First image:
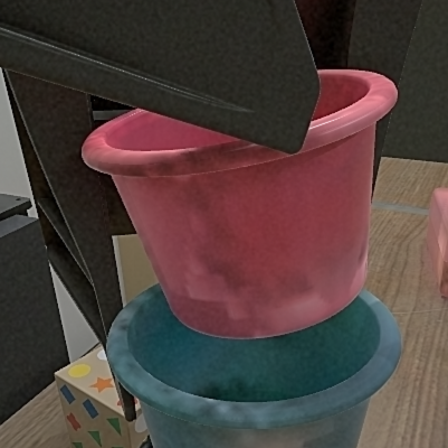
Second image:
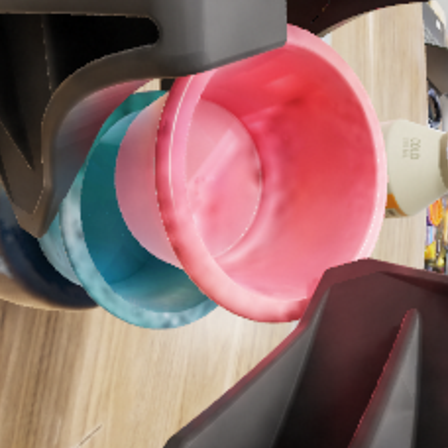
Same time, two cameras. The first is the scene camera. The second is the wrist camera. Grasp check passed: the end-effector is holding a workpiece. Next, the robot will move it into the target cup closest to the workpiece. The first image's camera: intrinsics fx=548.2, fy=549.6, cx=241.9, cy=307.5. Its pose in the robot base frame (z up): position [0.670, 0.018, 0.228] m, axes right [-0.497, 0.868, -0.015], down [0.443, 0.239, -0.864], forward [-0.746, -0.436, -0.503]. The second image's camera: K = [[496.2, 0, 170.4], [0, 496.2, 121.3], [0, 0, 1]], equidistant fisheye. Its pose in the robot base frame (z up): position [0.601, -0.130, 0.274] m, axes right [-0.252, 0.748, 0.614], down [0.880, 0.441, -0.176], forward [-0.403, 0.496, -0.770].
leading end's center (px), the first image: (266, 283)
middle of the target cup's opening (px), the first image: (252, 322)
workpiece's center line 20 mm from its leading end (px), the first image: (253, 214)
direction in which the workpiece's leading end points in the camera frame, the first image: [0.18, 0.84, 0.51]
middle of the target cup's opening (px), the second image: (173, 208)
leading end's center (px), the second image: (193, 179)
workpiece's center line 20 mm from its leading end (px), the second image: (232, 175)
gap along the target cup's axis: 7.2 mm
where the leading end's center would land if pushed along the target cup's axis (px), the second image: (179, 181)
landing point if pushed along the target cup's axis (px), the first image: (266, 306)
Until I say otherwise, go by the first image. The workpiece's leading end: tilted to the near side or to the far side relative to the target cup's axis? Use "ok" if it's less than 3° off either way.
ok
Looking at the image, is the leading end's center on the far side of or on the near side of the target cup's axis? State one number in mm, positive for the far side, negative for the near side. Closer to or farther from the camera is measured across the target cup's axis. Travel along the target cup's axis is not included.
8.3
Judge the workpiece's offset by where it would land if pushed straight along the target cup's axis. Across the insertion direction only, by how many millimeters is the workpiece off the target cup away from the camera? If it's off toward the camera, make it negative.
+8.3 mm
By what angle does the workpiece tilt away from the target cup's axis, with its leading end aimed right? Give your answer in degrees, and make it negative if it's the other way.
9.5
